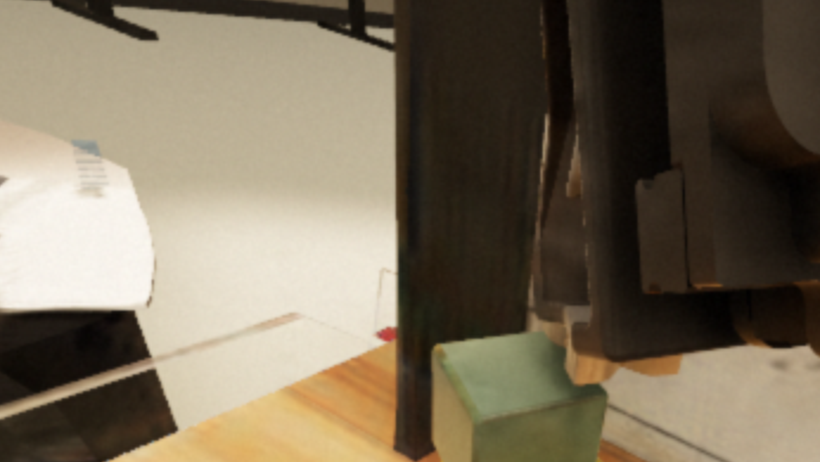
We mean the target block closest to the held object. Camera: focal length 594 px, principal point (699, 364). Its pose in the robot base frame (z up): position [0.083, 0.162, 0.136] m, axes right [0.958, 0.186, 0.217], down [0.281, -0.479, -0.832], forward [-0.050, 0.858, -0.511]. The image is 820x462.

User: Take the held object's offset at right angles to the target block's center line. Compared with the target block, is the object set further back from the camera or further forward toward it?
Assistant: Further back
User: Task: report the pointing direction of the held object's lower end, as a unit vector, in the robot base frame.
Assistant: [0.00, 0.00, -1.00]
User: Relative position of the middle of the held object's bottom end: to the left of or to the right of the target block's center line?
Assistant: Right
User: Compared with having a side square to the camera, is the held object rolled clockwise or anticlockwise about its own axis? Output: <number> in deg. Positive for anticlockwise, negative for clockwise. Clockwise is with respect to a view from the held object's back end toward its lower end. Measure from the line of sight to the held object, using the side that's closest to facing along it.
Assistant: +27
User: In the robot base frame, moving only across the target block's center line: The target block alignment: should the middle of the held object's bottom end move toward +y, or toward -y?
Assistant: -y
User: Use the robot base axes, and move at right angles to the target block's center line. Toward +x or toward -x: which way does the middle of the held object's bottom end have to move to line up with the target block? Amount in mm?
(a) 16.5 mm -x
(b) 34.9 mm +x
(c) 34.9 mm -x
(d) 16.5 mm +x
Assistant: a
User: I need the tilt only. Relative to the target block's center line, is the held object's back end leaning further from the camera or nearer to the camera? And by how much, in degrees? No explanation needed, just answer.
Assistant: 0°
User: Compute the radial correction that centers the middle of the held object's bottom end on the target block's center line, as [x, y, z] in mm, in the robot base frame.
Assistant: [-16.5, -10.5, 0.0]
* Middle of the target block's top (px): (520, 367)
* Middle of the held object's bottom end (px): (608, 350)
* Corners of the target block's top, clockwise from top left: (431, 342), (555, 326), (611, 393), (475, 421)
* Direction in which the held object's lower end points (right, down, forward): [-0.22, 0.83, 0.51]
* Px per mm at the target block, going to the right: 4.7
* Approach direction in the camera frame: [-0.22, 0.83, 0.51]
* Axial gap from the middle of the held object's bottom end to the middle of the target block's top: 4.3 mm
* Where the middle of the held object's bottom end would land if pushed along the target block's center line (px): (606, 365)
